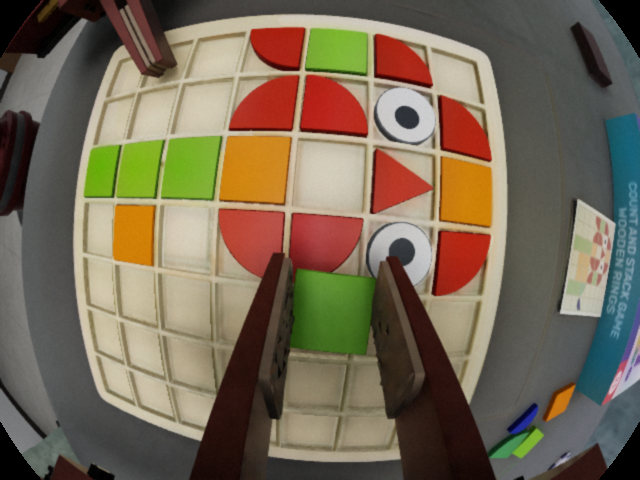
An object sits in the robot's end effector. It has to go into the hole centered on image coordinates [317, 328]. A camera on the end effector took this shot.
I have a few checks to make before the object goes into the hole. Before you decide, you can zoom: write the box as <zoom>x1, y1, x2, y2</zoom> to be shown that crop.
<zoom>240, 170, 450, 380</zoom>
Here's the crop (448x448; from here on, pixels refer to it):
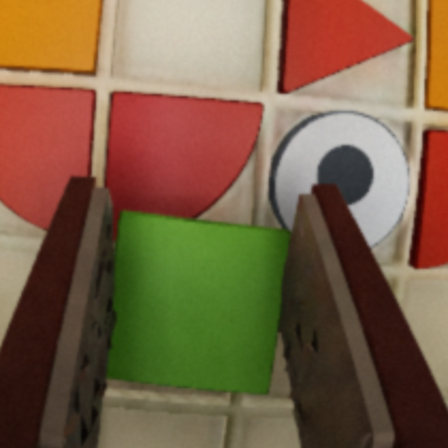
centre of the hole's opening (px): [165, 337]

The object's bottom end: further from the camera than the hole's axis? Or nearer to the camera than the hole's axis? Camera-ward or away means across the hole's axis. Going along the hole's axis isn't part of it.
nearer

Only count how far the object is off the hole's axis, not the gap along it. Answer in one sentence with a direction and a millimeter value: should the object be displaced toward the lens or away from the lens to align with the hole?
It should be displaced 10.1 mm away from the lens.
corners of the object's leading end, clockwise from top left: [121, 209], [286, 229], [264, 386], [102, 370]
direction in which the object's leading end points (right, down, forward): [-0.01, 0.11, 0.99]
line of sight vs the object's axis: 10°
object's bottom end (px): [194, 302]
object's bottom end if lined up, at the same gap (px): [164, 361]

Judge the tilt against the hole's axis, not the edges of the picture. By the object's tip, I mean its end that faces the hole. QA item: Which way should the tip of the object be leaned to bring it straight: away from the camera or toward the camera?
The tip should be leaned 8° toward the camera.

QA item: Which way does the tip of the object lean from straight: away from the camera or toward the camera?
The tip leans 8° away from the camera.

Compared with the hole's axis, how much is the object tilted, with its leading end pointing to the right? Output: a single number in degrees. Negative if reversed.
-1
